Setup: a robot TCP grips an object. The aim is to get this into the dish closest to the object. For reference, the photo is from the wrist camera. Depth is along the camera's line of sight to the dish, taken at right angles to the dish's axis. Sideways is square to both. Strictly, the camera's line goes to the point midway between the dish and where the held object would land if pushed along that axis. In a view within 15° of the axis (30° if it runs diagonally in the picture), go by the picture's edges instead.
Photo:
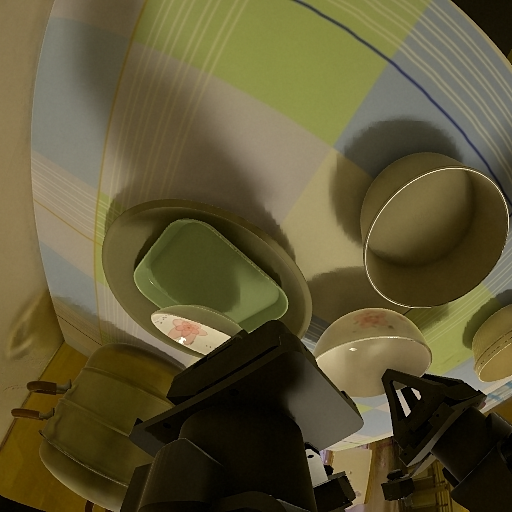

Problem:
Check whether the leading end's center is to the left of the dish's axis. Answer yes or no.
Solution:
no
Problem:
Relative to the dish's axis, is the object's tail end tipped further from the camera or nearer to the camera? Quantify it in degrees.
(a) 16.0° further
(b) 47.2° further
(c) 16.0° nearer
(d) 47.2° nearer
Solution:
a
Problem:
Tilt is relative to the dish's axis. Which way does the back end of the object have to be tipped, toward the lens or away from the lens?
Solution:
Toward the lens
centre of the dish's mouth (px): (195, 304)
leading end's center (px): (212, 319)
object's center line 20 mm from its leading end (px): (204, 339)
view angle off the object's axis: 71.1°
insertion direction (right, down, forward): [0.19, -0.60, 0.78]
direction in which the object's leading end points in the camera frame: [0.28, -0.77, 0.58]
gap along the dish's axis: 10 mm
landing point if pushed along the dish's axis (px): (215, 311)
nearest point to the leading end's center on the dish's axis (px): (191, 312)
